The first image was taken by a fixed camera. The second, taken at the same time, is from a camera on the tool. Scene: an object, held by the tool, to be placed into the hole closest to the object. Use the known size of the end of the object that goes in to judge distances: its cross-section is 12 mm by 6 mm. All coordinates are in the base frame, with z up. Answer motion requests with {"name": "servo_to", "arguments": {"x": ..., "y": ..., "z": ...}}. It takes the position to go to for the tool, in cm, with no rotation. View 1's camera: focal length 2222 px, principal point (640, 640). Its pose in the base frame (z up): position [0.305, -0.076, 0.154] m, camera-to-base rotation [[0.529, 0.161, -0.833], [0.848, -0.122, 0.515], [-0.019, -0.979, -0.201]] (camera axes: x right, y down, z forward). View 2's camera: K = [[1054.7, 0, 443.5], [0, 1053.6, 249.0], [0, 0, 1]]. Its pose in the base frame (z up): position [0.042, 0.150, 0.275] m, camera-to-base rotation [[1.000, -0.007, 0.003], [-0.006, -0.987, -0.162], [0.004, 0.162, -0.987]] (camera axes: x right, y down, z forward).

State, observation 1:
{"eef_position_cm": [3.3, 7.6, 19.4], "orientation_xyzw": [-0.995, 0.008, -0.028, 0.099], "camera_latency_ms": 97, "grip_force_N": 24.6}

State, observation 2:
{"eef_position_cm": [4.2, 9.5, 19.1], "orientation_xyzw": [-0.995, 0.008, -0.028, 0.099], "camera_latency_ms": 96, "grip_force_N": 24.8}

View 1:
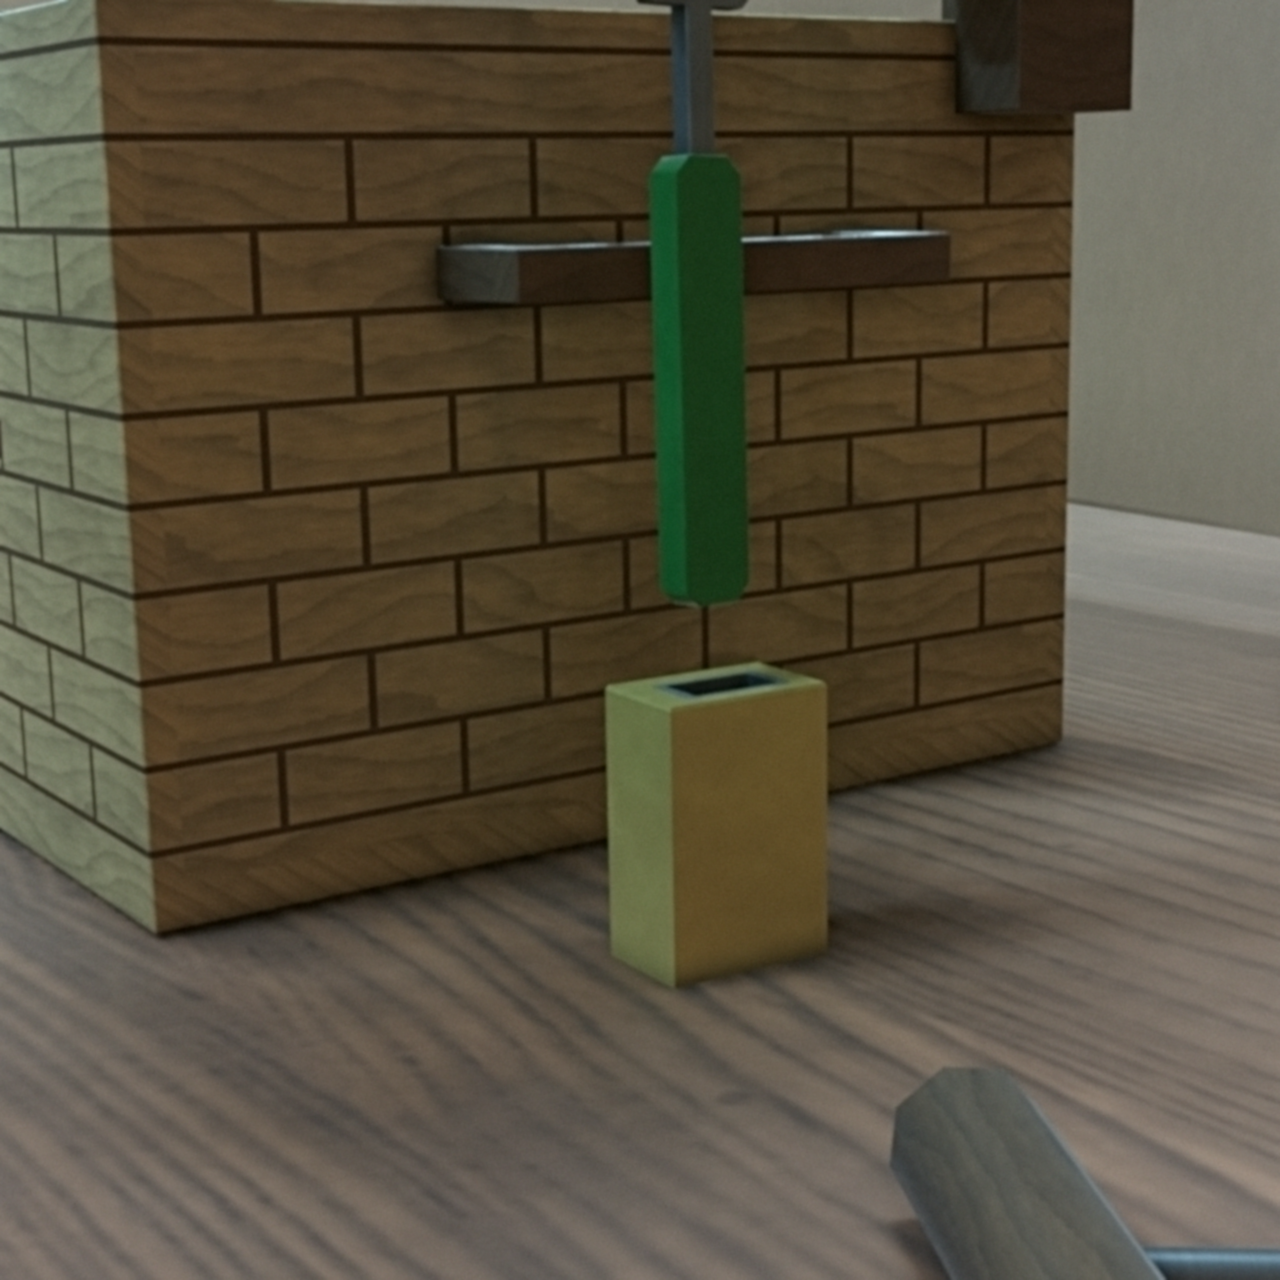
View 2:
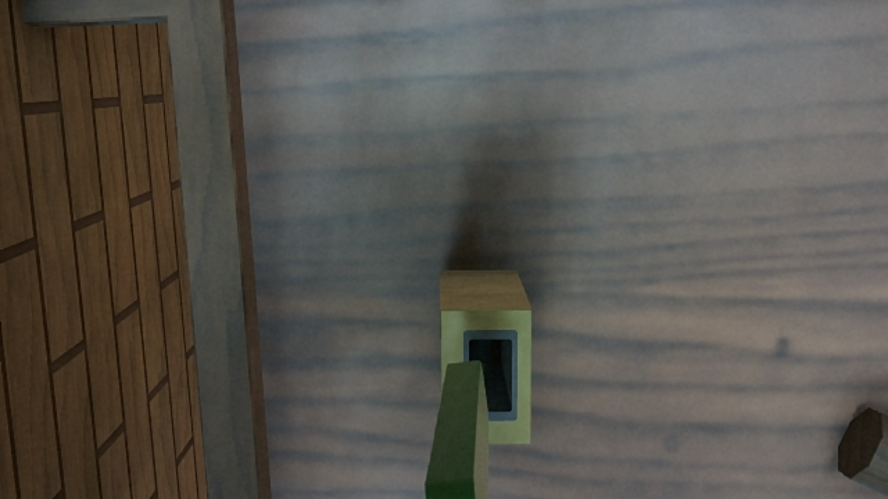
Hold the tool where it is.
{"name": "servo_to", "arguments": {"x": 4.2, "y": 9.5, "z": 19.1}}
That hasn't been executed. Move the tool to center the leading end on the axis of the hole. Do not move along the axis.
{"name": "servo_to", "arguments": {"x": 4.6, "y": 9.5, "z": 19.1}}
